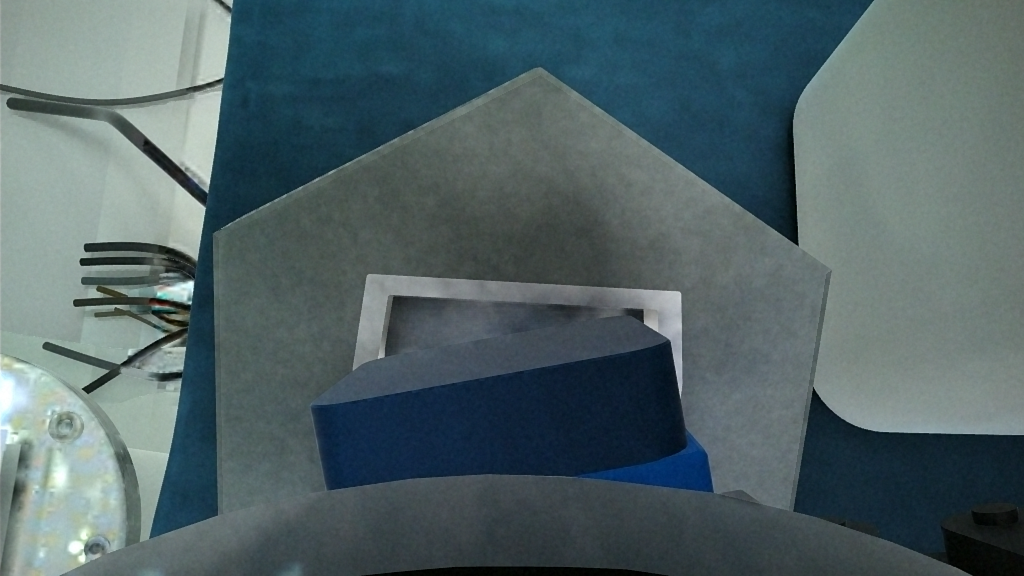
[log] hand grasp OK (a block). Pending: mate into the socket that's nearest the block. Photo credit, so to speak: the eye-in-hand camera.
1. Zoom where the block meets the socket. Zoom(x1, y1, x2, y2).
zoom(380, 46, 910, 576)
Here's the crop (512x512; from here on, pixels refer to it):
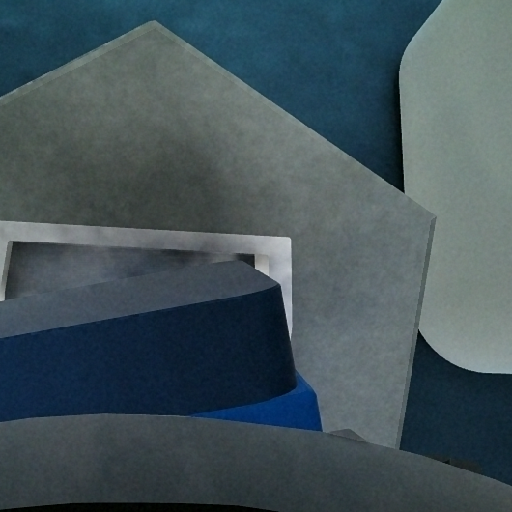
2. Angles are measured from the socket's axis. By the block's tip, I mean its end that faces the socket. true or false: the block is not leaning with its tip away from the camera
false
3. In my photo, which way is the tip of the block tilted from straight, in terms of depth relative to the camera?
Away from the camera
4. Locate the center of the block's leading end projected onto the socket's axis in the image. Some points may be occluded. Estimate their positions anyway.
(132, 378)
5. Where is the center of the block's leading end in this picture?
(134, 396)
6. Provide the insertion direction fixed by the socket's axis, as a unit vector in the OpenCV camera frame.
[-0.03, -0.24, 0.97]
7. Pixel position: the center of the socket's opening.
(131, 361)
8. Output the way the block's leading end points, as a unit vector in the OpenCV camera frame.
[0.01, -0.05, 1.00]
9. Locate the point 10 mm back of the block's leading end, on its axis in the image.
(134, 407)
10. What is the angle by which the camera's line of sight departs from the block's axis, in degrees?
14
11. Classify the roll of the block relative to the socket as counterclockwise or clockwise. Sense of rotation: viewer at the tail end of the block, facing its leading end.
Counterclockwise
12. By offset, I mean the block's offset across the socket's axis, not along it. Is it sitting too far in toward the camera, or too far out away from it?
Too far out away from it
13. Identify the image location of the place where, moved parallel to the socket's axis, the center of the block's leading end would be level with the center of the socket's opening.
(132, 378)
